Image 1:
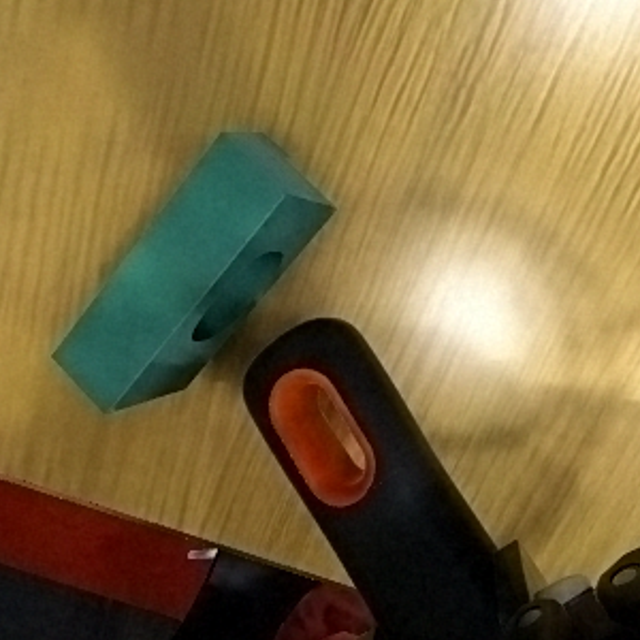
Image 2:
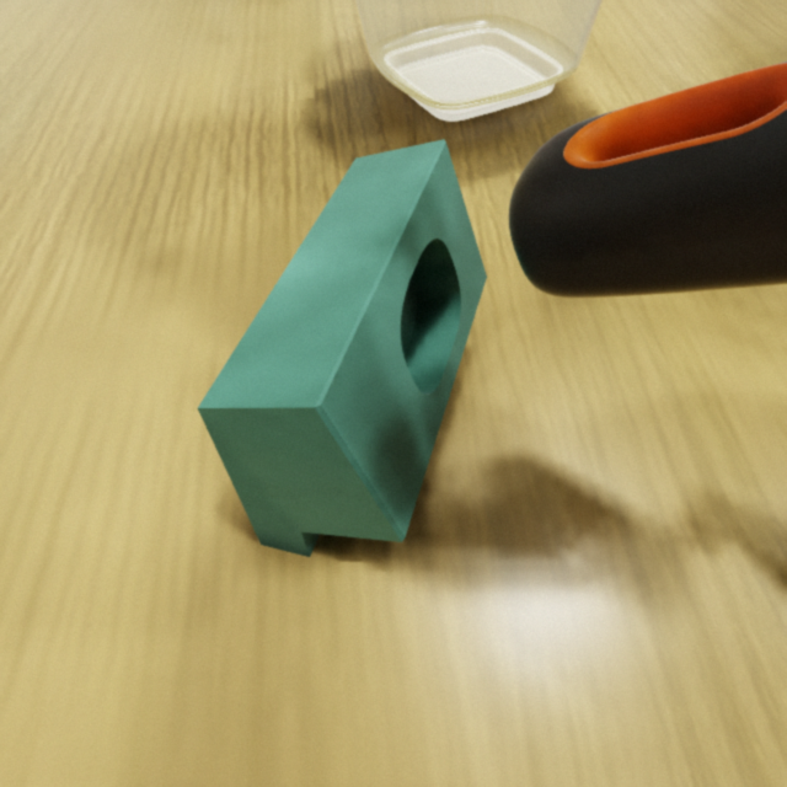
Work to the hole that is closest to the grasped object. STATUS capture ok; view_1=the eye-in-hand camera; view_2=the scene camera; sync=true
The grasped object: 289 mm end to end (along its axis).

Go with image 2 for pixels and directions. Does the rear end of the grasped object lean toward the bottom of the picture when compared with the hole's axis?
yes

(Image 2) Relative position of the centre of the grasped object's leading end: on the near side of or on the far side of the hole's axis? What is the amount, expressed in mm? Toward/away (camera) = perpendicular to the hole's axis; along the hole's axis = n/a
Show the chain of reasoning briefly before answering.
Image 2: leading end at (527, 210), hole at (433, 313)
Image 1: leading end at (282, 338), hole at (237, 297)
Let g be the gap along the axis, d the offset away from image 2's camera, and s the offset downward in image 2
s ≈ -19.2 mm
In image 2 it looks 19.9 mm out along the axis: 0.92 g + 0.38 d + 0.03 s = 19.9
In image 1 it looks 0.9 mm across the axis (right is positive): 0.97 d - 0.24 s = 0.9
Solving: g = 23.8 mm, d = -3.8 mm
Answer: near side, 3.8 mm

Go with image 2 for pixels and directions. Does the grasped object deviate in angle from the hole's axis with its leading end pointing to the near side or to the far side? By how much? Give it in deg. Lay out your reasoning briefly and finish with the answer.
If it were straight, the grasped object would be seen about 76° from end-on
It's seen about 65° from end-on
Its rear end leans 76 - 65 = 11° to the near side, so its leading end points to the far side
Answer: far side, 11°

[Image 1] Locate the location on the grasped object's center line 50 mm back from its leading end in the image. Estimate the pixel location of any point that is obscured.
(383, 493)

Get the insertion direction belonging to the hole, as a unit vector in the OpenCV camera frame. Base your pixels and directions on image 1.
[-0.71, -0.69, 0.12]

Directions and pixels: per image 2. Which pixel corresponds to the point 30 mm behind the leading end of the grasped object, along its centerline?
(692, 192)

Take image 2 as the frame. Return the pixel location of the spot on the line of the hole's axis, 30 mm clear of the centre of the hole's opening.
(569, 303)

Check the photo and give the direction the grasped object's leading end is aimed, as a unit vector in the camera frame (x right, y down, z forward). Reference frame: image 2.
[-0.80, -0.08, 0.59]

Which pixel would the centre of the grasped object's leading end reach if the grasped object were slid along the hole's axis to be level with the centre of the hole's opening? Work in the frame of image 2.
(418, 226)

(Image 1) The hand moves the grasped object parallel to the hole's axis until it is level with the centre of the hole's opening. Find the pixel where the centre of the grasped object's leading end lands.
(224, 279)
